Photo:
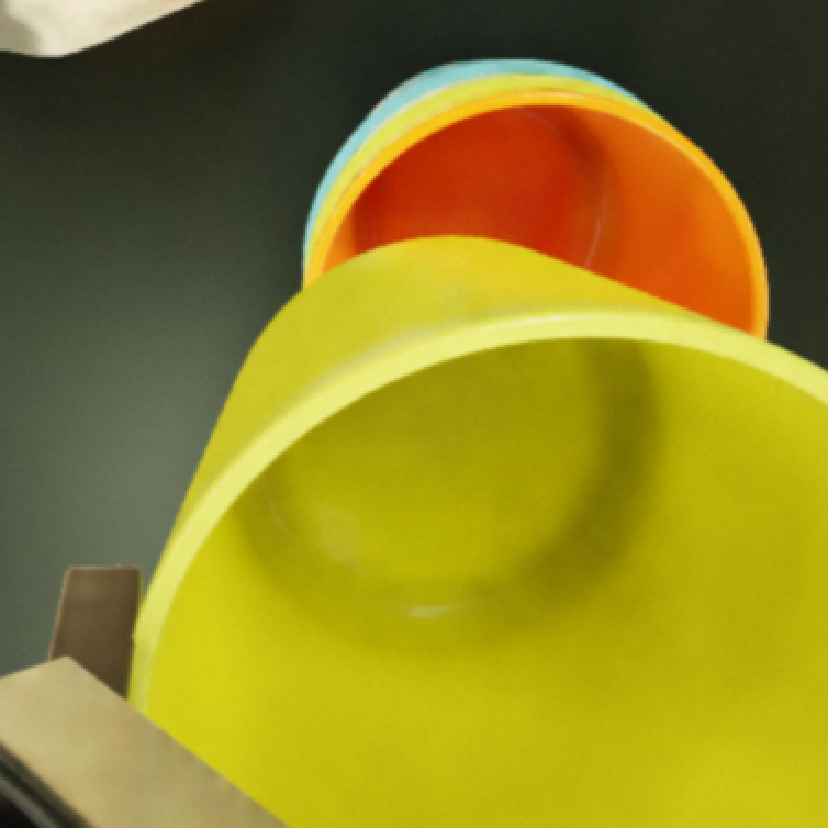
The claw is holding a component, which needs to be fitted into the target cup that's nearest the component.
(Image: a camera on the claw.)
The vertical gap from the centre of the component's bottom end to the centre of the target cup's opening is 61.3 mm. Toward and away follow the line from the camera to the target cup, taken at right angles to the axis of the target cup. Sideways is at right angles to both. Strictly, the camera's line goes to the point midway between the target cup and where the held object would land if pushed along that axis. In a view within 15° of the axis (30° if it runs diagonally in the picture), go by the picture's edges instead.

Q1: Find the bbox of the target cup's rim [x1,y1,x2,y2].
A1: [314, 103, 756, 525]

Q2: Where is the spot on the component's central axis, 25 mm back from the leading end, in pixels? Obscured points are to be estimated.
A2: [464, 503]

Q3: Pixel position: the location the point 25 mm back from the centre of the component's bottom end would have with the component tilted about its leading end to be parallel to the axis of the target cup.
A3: [452, 508]

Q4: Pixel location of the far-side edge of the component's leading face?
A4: [495, 604]

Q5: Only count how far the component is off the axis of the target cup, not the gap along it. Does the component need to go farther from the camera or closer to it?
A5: Farther from the camera, by 8 mm.

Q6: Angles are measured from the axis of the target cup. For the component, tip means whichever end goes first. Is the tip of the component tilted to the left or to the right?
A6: The tip is tilted to the left.

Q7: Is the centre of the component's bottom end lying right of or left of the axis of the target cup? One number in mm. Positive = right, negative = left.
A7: -19

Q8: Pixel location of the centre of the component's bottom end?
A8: [436, 437]

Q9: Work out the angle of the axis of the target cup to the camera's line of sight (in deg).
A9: 18

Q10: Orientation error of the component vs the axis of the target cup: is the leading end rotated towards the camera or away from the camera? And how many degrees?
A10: 0°

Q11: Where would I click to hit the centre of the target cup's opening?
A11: [533, 322]

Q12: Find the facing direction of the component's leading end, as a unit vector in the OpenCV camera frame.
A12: [-0.01, -0.28, 0.96]

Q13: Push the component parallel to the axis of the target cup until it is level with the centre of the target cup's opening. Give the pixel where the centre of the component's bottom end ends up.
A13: [410, 313]
